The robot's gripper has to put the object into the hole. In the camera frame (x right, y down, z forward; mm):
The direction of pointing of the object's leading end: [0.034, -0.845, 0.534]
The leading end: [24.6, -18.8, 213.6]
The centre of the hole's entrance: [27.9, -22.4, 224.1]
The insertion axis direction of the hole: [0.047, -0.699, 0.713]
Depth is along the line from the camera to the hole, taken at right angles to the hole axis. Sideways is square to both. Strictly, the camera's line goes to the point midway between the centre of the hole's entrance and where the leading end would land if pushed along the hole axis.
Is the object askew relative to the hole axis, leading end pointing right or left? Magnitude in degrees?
1 degree right

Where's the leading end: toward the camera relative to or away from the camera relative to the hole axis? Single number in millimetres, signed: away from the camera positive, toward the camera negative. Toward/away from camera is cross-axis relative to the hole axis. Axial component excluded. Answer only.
-5.1

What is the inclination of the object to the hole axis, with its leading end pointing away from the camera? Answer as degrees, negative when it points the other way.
-13

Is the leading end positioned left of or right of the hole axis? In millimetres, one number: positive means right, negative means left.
-2.2
